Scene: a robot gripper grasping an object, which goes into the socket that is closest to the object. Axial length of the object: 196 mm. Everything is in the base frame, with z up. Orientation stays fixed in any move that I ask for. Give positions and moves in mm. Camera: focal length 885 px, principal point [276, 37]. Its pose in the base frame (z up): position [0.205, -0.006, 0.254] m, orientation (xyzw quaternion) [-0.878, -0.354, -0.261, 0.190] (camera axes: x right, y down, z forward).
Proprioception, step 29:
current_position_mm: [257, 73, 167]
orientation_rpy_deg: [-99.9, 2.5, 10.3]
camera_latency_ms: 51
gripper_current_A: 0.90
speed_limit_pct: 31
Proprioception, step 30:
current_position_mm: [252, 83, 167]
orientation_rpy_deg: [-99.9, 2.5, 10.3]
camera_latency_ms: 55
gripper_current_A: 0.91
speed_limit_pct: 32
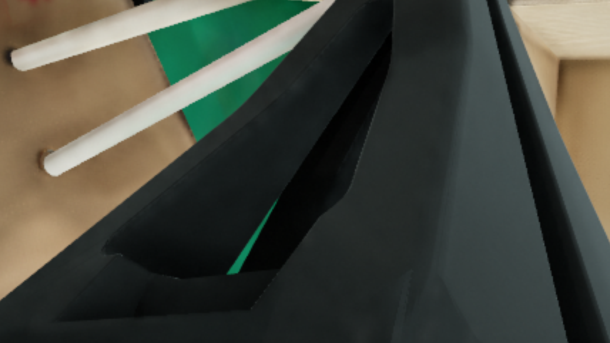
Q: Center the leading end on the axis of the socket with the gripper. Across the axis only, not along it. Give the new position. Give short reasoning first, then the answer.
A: Now at [252, 83, 167]
Move by [0, 2, 0]
x: 252 + 0 = 252
y: 83 + 2 = 85
z: 167 + 0 = 167
=> [252, 85, 167]

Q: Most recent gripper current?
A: 0.91 A

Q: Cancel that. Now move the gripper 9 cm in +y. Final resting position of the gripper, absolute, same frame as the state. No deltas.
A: [252, 173, 167]

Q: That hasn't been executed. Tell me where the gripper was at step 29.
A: [257, 73, 167]

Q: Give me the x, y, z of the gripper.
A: [252, 83, 167]
